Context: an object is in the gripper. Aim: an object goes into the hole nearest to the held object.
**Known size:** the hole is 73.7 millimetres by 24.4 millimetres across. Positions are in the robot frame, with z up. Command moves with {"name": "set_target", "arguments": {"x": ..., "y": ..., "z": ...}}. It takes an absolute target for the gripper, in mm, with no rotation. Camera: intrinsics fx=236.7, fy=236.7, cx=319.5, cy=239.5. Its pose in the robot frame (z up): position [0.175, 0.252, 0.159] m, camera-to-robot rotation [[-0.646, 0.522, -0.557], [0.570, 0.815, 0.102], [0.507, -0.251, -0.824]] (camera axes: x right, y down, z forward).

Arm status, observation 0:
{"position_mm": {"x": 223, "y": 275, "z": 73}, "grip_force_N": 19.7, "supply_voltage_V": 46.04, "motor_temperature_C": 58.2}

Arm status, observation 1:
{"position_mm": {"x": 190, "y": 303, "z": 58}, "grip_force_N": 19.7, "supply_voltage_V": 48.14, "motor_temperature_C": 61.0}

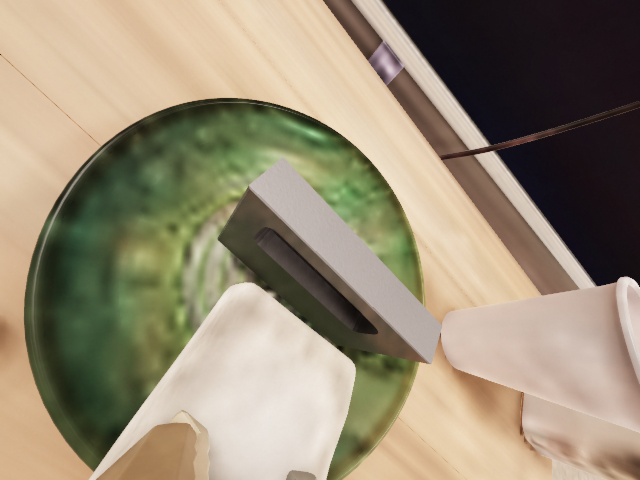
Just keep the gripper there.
{"name": "set_target", "arguments": {"x": 190, "y": 303, "z": 58}}
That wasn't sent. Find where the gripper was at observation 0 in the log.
{"x": 223, "y": 275, "z": 73}
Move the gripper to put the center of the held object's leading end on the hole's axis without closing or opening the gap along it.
{"name": "set_target", "arguments": {"x": 191, "y": 297, "z": 61}}
